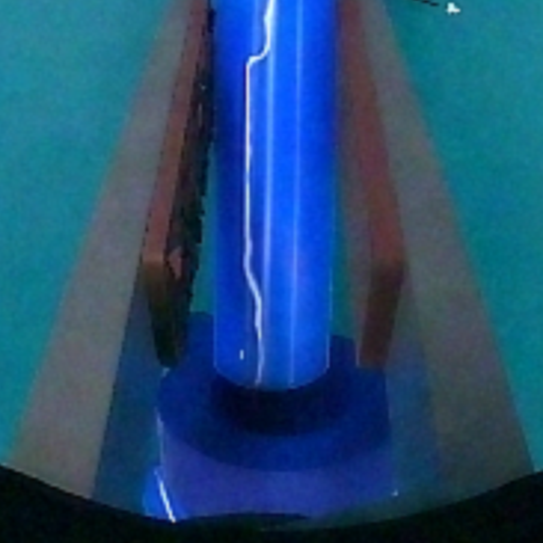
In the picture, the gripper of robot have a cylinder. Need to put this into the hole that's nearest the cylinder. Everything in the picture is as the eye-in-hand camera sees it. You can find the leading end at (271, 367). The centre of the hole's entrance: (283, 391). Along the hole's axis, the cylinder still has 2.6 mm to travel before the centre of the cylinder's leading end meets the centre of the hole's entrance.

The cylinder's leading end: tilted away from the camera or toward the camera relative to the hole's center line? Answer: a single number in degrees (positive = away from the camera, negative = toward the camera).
-8
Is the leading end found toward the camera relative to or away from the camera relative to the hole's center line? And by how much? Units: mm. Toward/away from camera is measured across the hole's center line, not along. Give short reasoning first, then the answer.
Leading end at (271, 367), hole at (283, 391)
Gap along the axis ≈ 2.6 mm
Pushed straight in, it lands at (271, 379)
Its miss has a component of 11.6 px away from the camera
Scale that way ≈ 3.56 px/mm
Offset = 11.6 / 3.56 = 3.3 mm
Final answer: 3.3 mm away
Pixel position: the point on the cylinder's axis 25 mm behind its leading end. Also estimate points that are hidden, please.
(274, 225)
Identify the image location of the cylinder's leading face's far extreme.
(271, 344)
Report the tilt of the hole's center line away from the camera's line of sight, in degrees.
52
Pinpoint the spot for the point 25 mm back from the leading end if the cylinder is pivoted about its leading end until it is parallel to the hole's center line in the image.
(271, 233)
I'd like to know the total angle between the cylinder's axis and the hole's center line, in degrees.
8
